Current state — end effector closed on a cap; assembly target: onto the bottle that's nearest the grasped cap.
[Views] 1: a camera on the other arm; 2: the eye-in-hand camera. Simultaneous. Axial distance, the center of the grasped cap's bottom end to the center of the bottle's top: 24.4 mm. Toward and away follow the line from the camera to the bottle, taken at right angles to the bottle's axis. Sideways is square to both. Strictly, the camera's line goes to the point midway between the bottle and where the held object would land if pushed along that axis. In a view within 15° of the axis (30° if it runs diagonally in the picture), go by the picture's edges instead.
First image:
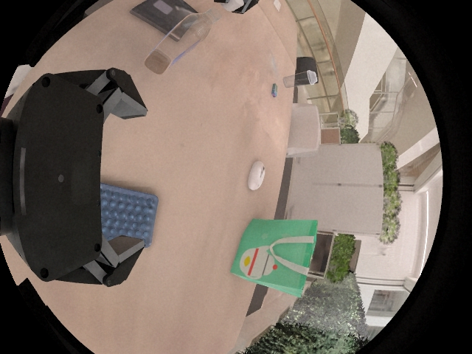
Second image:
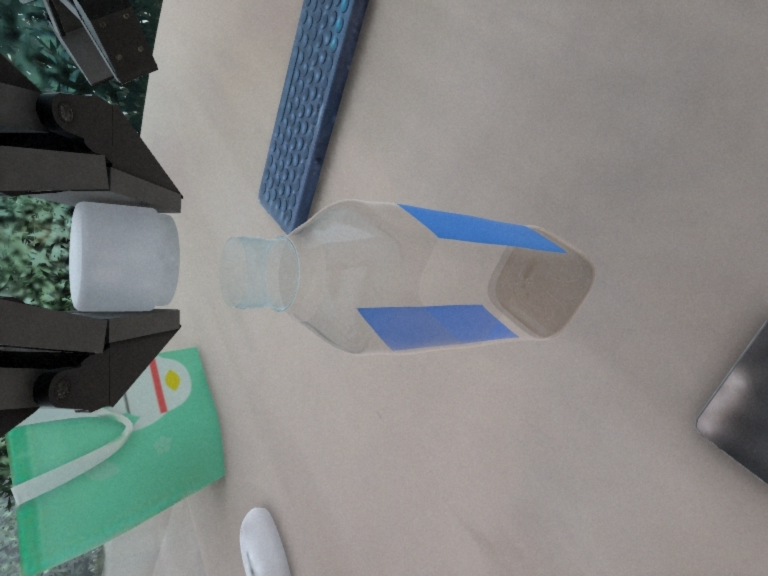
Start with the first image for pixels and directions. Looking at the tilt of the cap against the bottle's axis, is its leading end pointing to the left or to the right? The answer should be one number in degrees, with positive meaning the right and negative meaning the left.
0
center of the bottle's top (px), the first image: [215, 13]
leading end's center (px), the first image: [225, 4]
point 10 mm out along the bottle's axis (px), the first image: [220, 10]
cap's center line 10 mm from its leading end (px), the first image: [230, 1]
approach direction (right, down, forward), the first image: [-0.78, -0.02, 0.62]
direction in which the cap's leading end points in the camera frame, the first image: [-0.78, -0.03, 0.62]
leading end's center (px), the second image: [166, 260]
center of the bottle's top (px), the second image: [237, 272]
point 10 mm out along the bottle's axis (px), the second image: [209, 271]
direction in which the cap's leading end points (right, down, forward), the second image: [0.77, 0.01, 0.64]
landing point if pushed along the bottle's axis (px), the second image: [240, 263]
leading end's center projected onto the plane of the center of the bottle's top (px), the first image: [214, 12]
